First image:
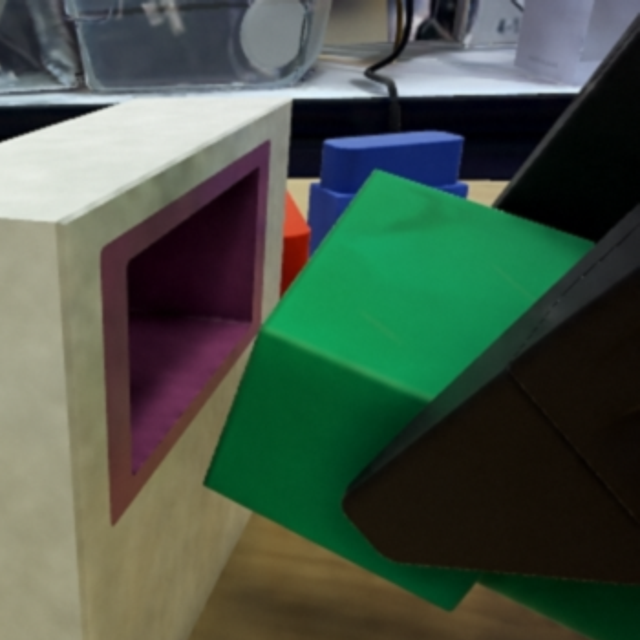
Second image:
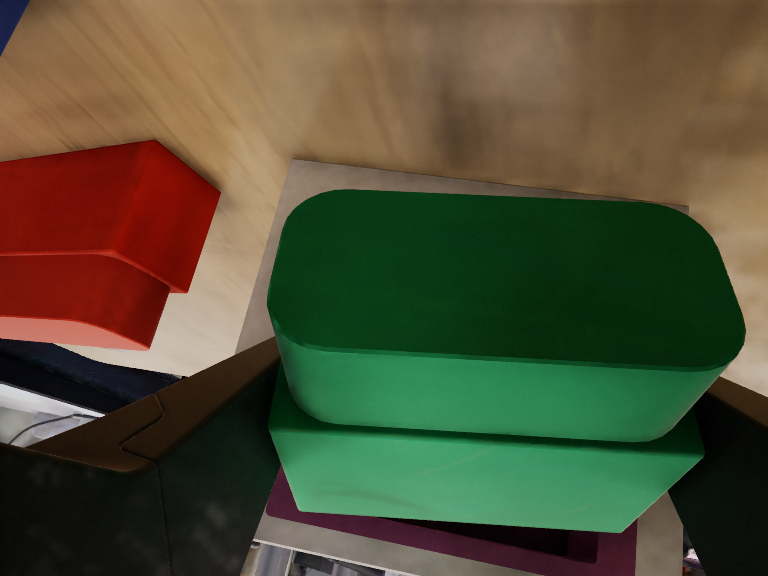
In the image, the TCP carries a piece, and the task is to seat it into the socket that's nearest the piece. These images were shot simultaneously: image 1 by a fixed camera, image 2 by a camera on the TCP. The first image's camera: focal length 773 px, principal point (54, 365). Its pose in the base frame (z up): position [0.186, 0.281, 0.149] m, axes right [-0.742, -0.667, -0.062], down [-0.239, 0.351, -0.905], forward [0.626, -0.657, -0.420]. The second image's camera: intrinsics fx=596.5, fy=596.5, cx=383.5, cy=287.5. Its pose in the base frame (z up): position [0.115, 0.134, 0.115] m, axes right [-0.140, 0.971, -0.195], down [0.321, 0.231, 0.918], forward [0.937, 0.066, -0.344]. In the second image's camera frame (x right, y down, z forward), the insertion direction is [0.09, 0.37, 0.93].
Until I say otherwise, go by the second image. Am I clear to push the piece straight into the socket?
No. Tilt the piece's tail end 5° left and 16° down in the image, pivoting on its leading end. Twist it 8° clockwise, as seen from its tail end. Then slide it straight in.

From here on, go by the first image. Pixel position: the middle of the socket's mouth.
(204, 301)

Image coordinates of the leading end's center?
(296, 312)

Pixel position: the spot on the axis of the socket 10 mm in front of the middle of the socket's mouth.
(260, 307)

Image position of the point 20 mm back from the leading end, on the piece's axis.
(414, 362)

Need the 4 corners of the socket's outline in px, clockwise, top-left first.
(126, 262), (259, 165), (251, 324), (131, 478)

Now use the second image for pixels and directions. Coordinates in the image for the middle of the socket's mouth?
(455, 454)

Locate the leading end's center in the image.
(457, 445)

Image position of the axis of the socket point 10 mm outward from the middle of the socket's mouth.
(456, 449)

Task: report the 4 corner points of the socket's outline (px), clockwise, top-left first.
(334, 359), (606, 406), (596, 565), (301, 503)

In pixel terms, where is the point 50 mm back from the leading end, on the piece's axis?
(490, 304)

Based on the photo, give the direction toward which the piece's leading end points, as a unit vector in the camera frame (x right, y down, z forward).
[0.00, 0.61, 0.79]

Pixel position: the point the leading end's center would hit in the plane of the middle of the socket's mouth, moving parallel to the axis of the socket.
(455, 453)

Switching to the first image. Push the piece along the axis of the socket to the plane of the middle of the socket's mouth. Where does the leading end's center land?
(204, 302)

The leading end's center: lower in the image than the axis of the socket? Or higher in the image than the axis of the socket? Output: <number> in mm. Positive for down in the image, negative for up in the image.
0.2

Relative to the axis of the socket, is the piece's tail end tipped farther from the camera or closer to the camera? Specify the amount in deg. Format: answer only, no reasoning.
farther, 5°

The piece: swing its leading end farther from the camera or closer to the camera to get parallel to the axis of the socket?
farther

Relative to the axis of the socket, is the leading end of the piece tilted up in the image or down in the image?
up

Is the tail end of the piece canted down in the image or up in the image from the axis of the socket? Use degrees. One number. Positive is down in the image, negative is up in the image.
16
